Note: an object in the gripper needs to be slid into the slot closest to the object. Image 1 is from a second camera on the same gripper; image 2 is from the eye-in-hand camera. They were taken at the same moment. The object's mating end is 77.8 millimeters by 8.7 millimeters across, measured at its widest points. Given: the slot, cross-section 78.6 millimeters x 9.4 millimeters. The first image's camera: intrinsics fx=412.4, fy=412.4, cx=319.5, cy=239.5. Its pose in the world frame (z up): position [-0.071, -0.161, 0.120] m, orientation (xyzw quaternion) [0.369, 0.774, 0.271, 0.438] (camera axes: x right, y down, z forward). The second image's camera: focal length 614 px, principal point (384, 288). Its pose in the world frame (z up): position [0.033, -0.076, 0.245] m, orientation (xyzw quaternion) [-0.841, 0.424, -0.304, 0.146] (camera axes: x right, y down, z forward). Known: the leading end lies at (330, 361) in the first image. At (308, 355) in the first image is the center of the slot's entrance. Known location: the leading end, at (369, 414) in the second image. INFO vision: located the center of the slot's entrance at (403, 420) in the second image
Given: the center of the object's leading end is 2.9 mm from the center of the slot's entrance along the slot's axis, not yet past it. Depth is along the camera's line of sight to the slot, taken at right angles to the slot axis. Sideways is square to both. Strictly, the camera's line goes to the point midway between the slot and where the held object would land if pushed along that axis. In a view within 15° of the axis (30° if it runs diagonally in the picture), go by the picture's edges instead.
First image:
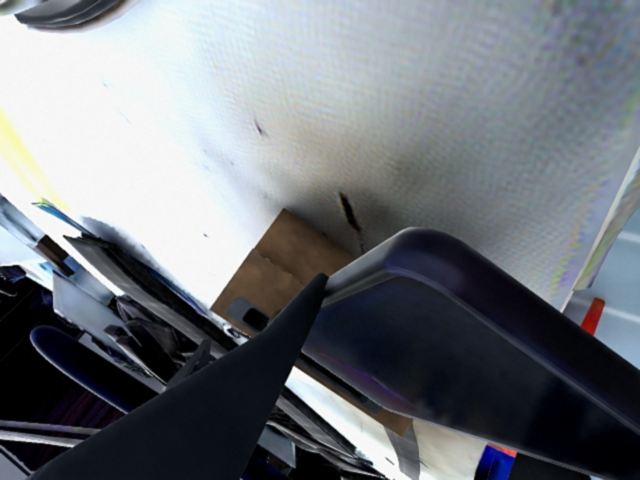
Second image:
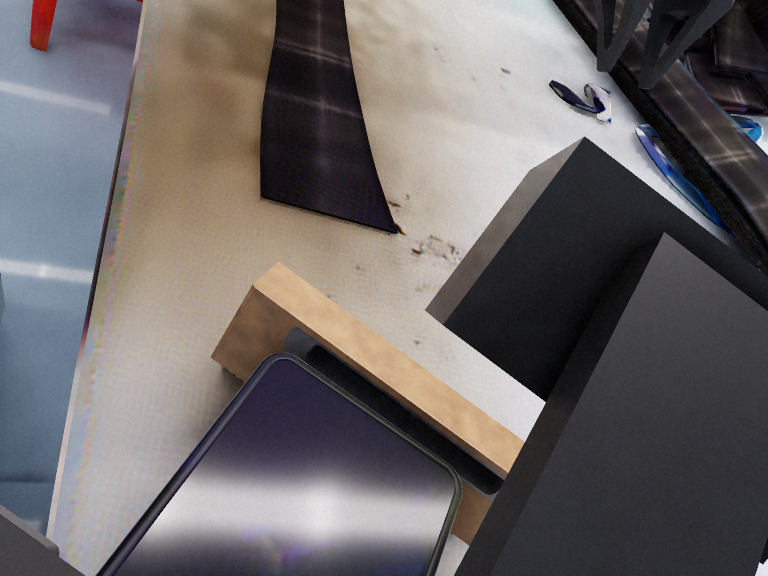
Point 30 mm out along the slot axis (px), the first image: (317, 370)
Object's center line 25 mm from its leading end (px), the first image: (345, 362)
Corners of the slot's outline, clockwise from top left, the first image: (251, 305), (374, 389), (364, 404), (240, 321)
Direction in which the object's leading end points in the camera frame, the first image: [-0.25, 0.26, 0.93]
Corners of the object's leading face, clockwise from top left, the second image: (288, 347), (460, 469), (447, 478), (279, 360)
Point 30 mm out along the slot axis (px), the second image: (376, 483)
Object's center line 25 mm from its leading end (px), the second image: (337, 474)
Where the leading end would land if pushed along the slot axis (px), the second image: (372, 409)
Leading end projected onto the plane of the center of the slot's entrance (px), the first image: (329, 360)

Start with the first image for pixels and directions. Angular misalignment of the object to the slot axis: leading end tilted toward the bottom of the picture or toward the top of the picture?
Down

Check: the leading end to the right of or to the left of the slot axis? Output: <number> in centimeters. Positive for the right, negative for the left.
1.09

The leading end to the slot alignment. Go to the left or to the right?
Left

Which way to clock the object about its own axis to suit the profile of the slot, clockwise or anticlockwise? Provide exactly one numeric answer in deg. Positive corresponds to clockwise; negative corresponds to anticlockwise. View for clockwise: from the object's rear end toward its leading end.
-1

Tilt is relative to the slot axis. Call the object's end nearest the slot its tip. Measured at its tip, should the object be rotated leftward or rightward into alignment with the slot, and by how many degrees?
Rightward, 6°

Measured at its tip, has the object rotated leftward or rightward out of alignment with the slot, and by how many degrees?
Leftward, 6°

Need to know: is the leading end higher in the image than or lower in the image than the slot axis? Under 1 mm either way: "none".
Lower

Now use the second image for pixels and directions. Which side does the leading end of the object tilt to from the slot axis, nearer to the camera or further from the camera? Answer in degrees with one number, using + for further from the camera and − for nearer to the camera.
-13

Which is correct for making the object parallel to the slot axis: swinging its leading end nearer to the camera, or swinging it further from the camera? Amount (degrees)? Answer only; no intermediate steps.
13° further
